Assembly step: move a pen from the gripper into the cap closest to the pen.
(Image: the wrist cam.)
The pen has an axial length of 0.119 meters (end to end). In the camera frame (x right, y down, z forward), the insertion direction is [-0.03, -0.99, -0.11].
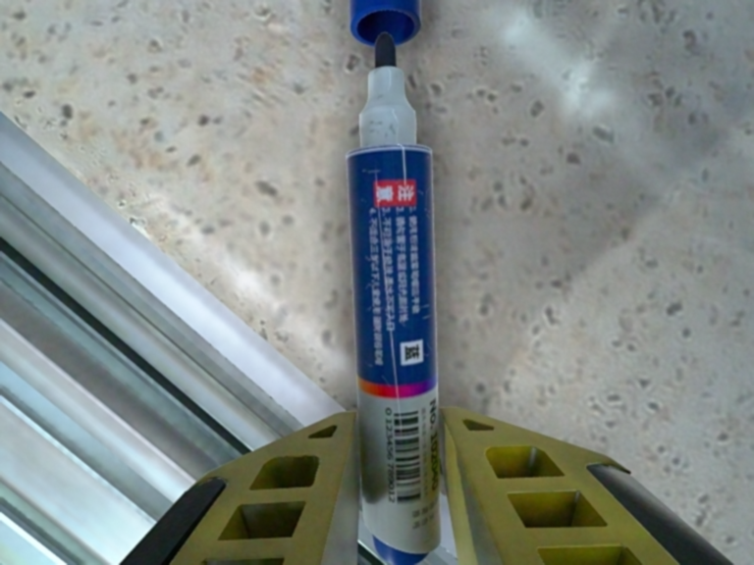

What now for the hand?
Tilt the pen's rear end 3° to the near side, pivoting on its leading end. Move the pen 0.50 cm to the far side. Then slide it straight in.
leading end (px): x=384, y=33
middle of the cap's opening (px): x=385, y=28
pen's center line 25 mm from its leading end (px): x=388, y=159
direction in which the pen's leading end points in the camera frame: [-0.04, -0.99, -0.15]
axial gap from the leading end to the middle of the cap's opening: 0.36 cm
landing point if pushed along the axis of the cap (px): x=383, y=14
